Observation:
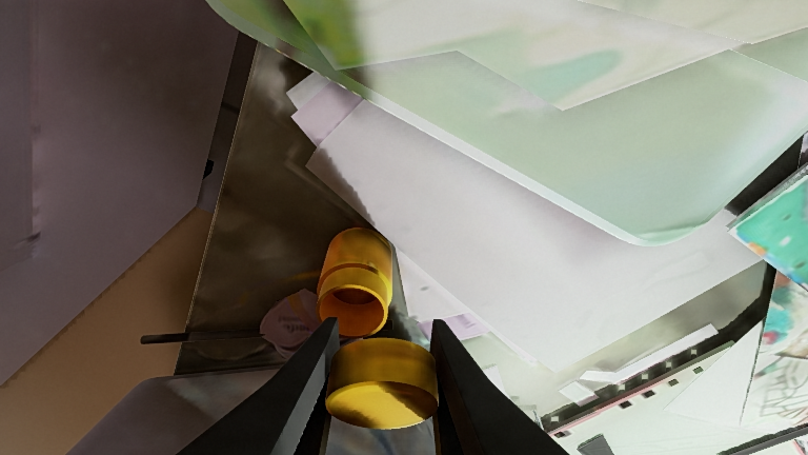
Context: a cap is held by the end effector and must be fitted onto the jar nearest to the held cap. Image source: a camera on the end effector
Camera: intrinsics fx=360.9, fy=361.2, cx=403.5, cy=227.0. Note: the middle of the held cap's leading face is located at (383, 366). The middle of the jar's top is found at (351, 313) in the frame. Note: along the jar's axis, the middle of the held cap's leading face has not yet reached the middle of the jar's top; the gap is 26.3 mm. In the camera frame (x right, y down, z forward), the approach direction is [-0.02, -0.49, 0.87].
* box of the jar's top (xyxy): [315, 284, 387, 338]
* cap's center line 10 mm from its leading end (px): (382, 404)
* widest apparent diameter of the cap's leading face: 104 px
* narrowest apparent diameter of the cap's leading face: 52 px
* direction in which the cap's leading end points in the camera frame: [-0.01, -0.66, 0.75]
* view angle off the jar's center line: 43.2°
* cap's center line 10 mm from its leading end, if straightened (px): (382, 399)
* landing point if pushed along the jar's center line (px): (385, 301)
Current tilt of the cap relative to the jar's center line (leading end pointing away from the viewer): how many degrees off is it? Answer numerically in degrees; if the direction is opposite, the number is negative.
-11.8
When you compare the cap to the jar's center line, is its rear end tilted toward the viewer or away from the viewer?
away
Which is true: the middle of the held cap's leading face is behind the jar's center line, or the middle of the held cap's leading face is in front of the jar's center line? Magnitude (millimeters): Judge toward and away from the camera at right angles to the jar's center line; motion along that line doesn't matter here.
in front, 6.2 mm
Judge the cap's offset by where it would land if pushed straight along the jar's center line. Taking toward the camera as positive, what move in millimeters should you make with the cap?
-6.2 mm
